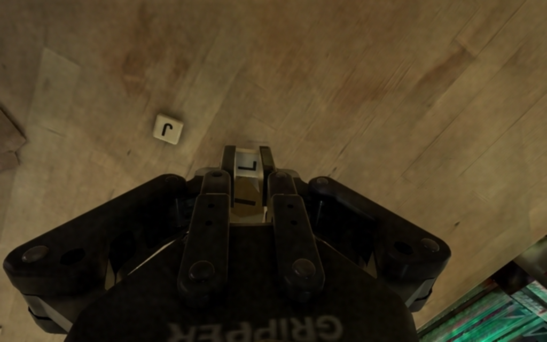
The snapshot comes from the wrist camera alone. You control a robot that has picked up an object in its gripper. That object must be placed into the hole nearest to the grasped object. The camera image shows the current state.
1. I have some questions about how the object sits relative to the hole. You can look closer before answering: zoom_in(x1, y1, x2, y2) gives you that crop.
zoom_in(190, 120, 290, 220)
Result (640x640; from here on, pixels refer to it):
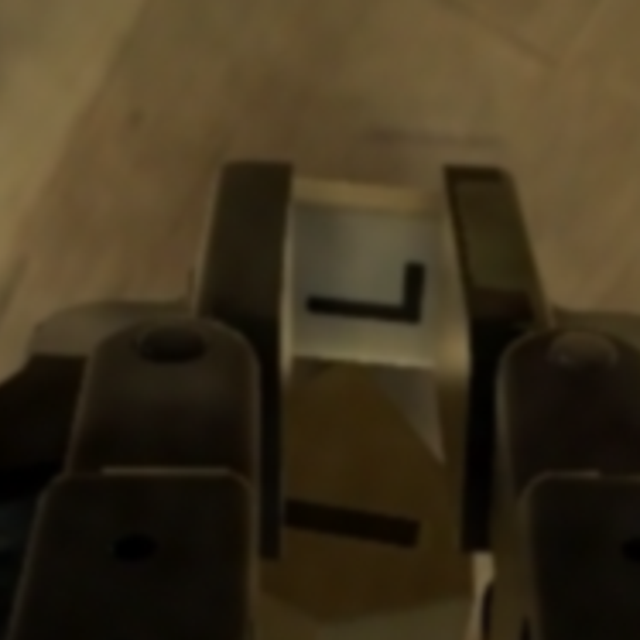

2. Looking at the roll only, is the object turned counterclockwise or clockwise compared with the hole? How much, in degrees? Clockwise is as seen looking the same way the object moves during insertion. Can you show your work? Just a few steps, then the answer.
Across its leading end, its midline runs from (276, 344) to (458, 360)
Matched to the hole, that would run from (275, 346) to (458, 358)
So it's rolled about 3° clockwise
So: 3° clockwise

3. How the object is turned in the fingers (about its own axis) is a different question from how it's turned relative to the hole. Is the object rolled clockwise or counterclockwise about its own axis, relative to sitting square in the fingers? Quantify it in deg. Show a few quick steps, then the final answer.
Across its leading end, its midline runs from (276, 344) to (458, 360)
Square in the fingers, that would run from (274, 350) to (458, 354)
So it's rolled about 7° clockwise
So: 7° clockwise

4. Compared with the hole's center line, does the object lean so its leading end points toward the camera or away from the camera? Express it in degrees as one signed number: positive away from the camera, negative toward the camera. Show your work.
If it were straight, the object would be seen about 63° from end-on
It's seen about 53° from end-on
Its tail end leans 63 - 53 = 10° toward the camera, so its leading end points away from the camera
So: 10

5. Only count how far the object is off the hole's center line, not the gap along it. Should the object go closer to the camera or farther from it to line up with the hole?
Farther

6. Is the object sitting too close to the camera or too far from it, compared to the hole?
Too close

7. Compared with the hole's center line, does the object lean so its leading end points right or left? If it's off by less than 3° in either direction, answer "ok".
right

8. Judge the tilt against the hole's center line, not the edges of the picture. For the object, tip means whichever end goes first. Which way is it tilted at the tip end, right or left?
right

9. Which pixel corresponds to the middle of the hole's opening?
(331, 519)

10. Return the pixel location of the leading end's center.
(367, 352)

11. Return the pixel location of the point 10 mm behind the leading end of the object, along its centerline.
(370, 272)

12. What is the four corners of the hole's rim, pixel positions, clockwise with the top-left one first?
(244, 490), (421, 520), (420, 549), (238, 519)

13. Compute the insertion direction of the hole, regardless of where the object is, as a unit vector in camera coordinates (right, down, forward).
[-0.23, 0.88, 0.42]

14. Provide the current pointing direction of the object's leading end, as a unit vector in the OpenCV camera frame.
[-0.09, 0.80, 0.59]

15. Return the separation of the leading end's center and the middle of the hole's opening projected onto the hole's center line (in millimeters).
24.0

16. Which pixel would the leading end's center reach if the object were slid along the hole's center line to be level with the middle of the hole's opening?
(327, 543)

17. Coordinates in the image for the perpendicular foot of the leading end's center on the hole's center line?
(371, 332)
